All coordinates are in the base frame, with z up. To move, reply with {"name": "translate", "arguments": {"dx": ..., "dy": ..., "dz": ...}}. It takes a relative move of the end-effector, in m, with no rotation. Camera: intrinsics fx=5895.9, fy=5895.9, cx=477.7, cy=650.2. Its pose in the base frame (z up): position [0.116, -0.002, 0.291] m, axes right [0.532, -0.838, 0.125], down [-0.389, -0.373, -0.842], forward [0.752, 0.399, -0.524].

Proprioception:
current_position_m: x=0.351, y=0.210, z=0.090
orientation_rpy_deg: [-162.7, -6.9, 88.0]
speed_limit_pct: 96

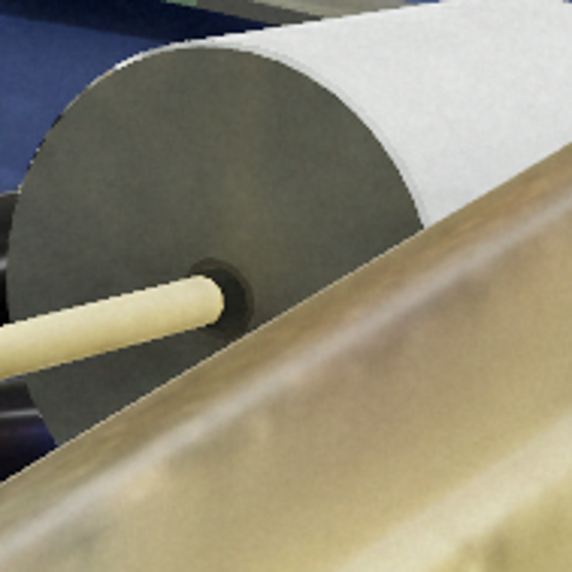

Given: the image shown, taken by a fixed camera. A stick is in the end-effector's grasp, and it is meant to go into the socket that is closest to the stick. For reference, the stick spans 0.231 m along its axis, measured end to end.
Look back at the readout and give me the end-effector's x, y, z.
x=0.351, y=0.210, z=0.090
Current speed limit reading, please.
96%
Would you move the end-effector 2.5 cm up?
{"name": "translate", "arguments": {"dx": 0.000, "dy": 0.000, "dz": 0.025}}
